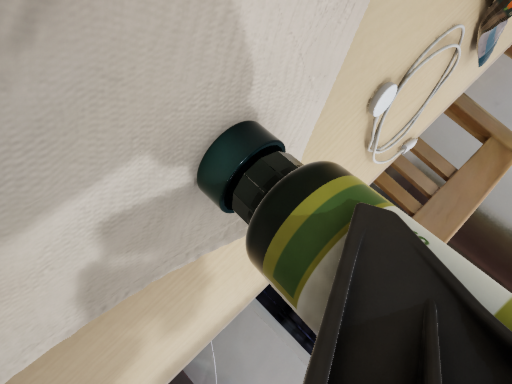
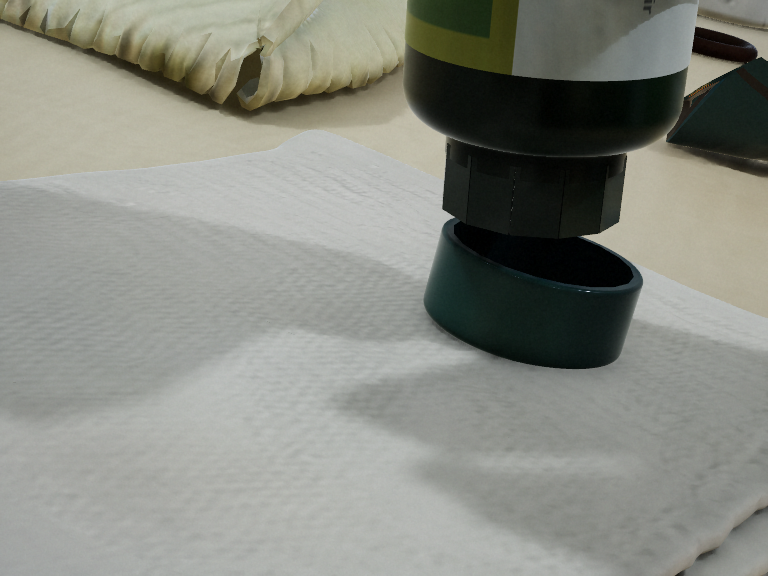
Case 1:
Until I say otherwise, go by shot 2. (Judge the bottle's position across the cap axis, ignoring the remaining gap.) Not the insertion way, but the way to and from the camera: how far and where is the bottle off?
1 mm too close to the camera
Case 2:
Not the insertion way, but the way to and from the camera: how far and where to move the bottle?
1 mm farther from the camera
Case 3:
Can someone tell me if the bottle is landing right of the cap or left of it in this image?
It's landing left of it.
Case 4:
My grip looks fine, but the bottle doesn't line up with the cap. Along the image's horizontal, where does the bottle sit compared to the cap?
To the left of it.
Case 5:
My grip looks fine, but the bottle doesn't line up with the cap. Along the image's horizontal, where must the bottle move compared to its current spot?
To the right of it.
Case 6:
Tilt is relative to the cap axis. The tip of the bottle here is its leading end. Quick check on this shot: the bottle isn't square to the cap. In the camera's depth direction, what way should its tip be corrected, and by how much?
Toward the camera, 3°
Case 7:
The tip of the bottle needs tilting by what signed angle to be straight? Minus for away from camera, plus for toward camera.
+3°
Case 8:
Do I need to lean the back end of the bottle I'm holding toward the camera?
No.
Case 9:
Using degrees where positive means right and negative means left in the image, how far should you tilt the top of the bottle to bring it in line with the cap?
10°
